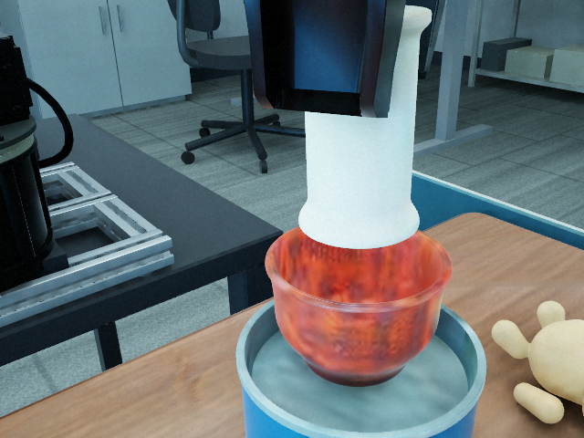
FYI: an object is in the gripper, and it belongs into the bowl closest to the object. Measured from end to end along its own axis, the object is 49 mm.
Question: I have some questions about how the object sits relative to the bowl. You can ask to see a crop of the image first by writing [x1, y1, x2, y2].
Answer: [210, 50, 570, 410]
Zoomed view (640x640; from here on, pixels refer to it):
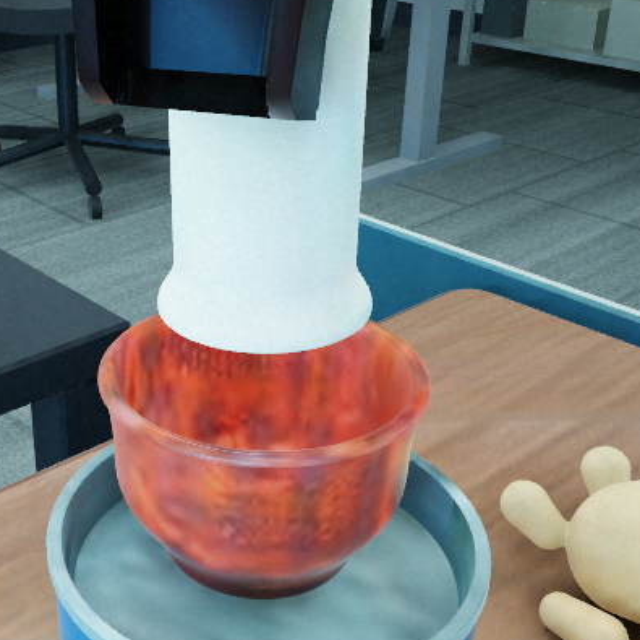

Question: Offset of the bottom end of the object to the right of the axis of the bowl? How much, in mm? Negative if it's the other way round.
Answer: 0.0

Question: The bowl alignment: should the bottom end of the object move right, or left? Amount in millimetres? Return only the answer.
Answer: 0.0 mm

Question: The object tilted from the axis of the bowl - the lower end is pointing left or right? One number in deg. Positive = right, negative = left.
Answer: +1

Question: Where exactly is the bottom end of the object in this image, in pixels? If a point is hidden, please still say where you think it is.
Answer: [263, 304]

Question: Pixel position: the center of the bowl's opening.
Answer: [261, 365]

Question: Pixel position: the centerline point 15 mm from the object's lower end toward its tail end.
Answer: [264, 202]

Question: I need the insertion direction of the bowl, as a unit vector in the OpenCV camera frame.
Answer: [0.02, 0.90, 0.43]

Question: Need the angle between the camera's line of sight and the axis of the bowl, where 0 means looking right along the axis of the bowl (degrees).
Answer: 61

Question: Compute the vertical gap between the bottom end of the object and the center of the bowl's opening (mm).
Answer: 10.0

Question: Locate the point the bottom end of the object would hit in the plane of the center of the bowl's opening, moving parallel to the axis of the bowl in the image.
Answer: [261, 367]

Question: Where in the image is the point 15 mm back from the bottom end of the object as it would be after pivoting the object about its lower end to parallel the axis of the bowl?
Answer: [266, 202]

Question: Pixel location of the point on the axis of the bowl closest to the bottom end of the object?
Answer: [263, 302]
